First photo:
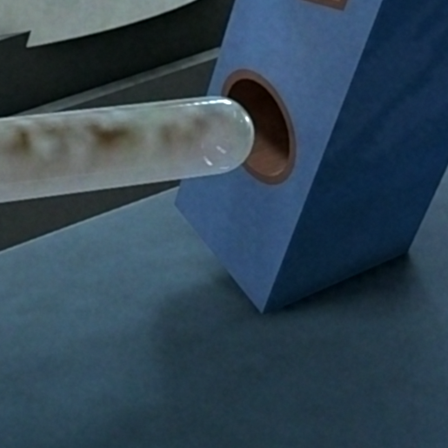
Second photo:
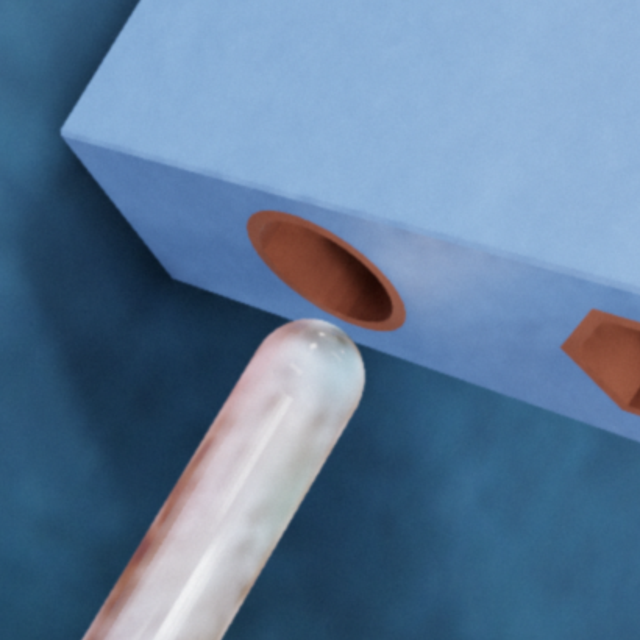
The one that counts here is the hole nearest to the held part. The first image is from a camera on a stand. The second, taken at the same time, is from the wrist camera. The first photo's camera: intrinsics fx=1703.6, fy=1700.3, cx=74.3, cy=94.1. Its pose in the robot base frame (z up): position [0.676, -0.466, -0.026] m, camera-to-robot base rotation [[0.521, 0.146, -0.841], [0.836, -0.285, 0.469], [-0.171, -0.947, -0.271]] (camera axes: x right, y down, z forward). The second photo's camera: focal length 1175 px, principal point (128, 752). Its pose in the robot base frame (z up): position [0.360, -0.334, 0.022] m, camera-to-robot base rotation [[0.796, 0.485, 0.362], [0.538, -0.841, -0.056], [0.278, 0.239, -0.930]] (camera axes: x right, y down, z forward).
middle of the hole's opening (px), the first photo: (257, 127)
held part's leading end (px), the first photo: (246, 131)
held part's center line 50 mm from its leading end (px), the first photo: (23, 157)
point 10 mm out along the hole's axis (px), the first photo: (217, 141)
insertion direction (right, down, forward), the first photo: [0.84, -0.29, 0.47]
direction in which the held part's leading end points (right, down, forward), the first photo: [0.87, -0.09, 0.48]
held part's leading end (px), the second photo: (333, 334)
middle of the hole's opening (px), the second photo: (325, 273)
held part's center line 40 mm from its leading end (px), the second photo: (185, 583)
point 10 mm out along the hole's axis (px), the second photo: (284, 338)
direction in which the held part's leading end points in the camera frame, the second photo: [0.50, -0.85, 0.14]
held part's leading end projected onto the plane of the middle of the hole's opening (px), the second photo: (358, 294)
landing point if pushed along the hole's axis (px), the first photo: (270, 122)
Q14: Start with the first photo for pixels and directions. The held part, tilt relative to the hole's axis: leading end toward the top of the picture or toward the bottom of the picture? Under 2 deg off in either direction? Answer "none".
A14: down
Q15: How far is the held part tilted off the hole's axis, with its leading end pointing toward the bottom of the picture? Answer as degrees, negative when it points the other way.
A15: +11
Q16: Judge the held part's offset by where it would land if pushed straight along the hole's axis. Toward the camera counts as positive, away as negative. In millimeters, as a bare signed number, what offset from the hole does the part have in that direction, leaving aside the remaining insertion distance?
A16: 5.2
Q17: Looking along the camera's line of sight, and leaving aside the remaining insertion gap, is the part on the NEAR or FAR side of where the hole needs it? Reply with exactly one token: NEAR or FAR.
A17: NEAR
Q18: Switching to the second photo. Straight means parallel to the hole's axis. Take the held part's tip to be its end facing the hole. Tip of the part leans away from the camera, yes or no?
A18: Yes
